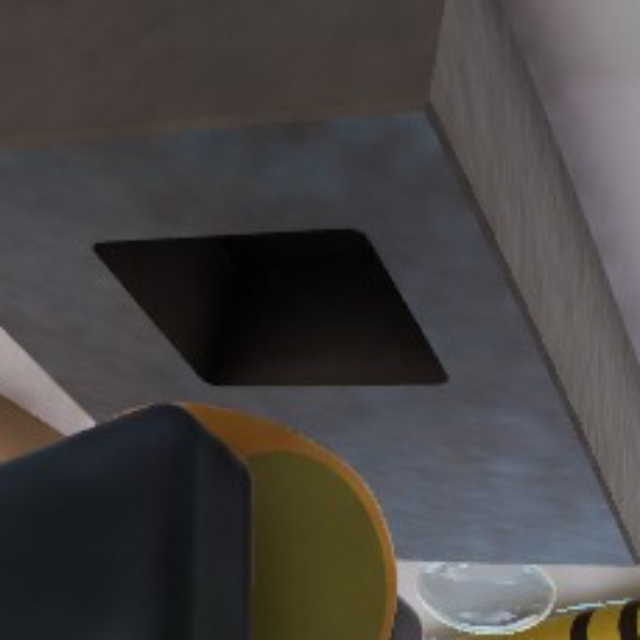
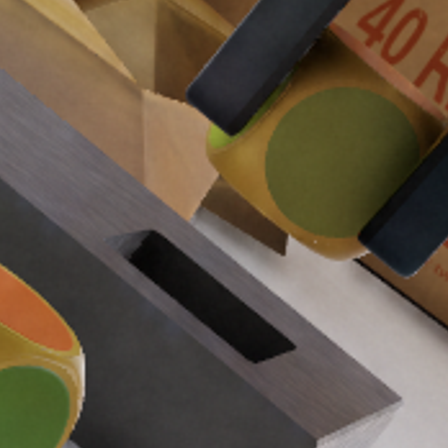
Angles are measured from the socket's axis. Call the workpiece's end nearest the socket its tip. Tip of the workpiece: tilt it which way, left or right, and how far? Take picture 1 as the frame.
4° to the left

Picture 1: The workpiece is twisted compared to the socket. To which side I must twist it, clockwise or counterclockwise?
Clockwise
